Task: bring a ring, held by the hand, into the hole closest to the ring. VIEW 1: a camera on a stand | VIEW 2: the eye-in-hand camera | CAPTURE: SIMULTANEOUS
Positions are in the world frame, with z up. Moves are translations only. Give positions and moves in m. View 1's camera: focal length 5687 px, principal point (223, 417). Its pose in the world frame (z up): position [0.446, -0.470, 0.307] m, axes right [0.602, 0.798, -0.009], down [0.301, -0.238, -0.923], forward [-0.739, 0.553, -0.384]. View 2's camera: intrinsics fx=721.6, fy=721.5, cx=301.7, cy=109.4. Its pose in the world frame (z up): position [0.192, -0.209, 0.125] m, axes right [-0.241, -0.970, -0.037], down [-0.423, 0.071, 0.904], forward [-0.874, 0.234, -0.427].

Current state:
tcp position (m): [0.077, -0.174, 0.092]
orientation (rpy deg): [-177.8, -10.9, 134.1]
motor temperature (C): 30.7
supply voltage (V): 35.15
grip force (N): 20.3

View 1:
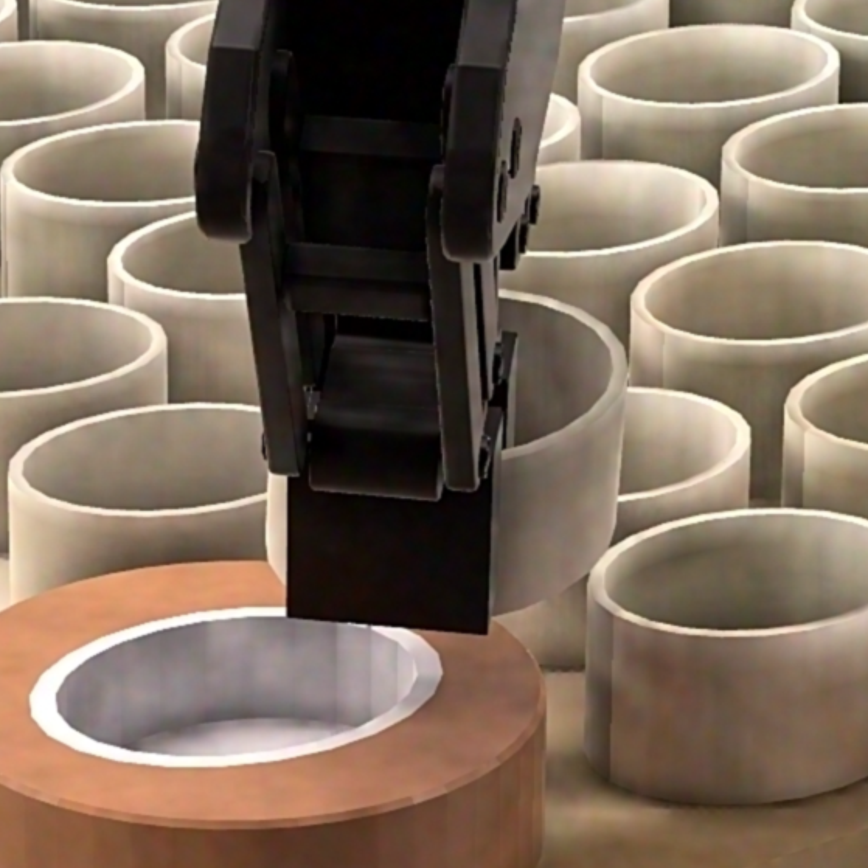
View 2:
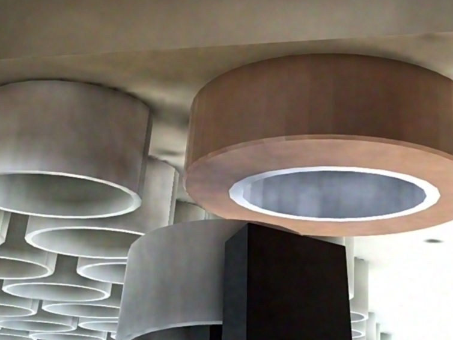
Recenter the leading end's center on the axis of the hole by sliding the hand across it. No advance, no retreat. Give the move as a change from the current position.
[-0.007, -0.019, 0.000]

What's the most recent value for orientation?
[-177.8, -10.9, 134.1]
